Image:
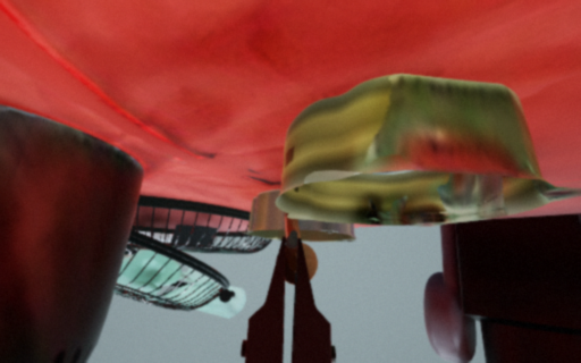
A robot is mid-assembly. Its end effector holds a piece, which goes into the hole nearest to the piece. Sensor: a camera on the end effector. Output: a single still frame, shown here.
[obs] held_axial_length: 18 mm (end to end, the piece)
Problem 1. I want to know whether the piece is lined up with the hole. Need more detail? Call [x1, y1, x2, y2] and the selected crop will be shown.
[220, 190, 340, 310]
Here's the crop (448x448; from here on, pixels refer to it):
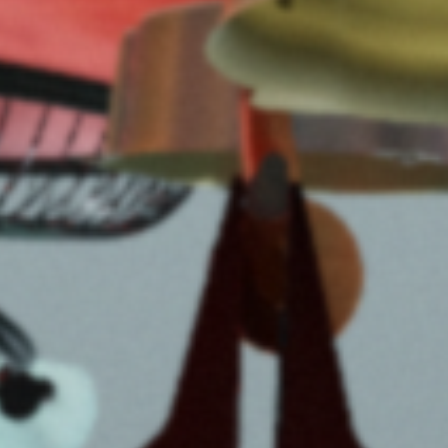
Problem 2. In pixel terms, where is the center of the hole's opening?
[287, 274]
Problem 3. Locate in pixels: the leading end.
[268, 198]
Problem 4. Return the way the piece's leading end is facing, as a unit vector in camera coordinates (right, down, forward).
[-0.03, 0.40, 0.92]
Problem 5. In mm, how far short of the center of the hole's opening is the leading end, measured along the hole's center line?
Hard to tell from nearly end-on: roughly 0 to 4 mm. A side view would settle it.
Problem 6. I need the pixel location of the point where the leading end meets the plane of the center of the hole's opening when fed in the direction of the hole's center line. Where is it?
[267, 198]
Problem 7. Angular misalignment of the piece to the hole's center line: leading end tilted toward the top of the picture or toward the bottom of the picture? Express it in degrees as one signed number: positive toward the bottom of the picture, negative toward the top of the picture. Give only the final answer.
7
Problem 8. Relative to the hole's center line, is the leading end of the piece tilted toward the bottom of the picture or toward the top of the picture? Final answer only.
Down
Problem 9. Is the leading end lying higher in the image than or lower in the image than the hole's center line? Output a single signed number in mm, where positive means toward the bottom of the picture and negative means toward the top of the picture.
-9.2
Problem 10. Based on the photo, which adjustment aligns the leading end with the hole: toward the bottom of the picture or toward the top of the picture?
Down
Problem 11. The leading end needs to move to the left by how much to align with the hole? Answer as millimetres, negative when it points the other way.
-2.4
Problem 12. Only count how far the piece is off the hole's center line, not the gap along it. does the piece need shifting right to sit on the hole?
yes
